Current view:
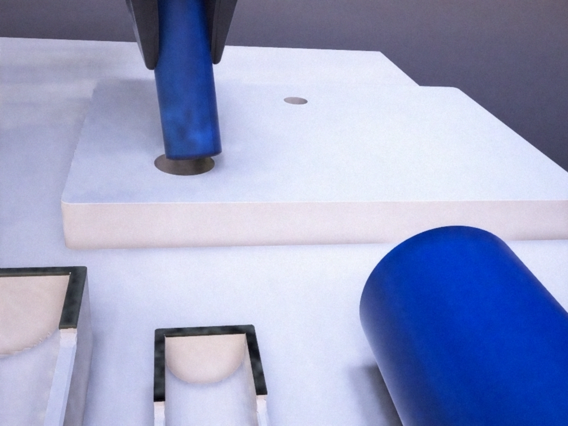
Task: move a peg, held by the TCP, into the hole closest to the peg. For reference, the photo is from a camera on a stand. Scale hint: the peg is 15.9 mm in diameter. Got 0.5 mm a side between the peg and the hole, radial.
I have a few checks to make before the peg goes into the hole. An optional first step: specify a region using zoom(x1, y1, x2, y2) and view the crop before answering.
zoom(10, 0, 310, 300)
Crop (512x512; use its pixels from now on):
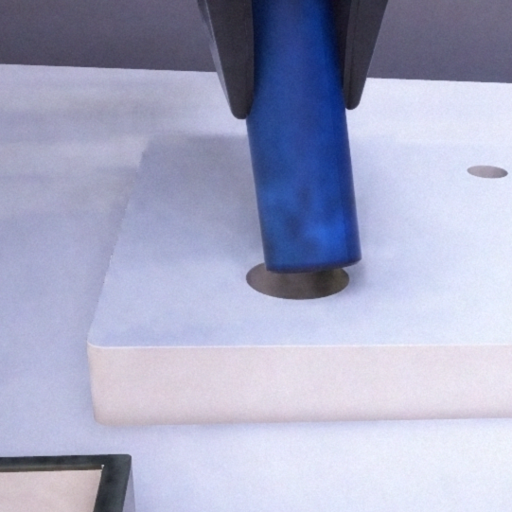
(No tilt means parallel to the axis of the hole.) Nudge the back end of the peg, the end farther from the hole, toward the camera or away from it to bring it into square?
Toward the camera
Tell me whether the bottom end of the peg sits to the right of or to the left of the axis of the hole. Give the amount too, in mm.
Right, 2.7 mm
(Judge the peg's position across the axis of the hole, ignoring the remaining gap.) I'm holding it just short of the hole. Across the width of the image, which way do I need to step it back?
To the left.
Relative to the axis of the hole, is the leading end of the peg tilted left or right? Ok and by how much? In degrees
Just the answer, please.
Right, 7°
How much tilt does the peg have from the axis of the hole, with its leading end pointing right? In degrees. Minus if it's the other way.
7
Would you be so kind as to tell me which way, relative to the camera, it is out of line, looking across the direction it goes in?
Toward the camera
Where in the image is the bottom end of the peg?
x=314, y=266
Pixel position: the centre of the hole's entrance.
x=297, y=277
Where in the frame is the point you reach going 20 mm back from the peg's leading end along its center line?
x=299, y=142
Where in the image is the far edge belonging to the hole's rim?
x=298, y=257
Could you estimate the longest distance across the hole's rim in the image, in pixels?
102 px
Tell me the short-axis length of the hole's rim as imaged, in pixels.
41 px
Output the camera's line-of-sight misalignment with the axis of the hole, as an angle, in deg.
66°
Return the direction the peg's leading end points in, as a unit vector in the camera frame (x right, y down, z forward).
[0.09, 0.97, 0.22]
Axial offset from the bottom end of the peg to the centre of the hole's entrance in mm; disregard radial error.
3.8 mm
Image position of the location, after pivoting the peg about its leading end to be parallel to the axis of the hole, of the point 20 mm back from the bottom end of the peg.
x=315, y=148
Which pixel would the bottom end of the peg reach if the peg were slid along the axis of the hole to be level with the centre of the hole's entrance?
x=314, y=287
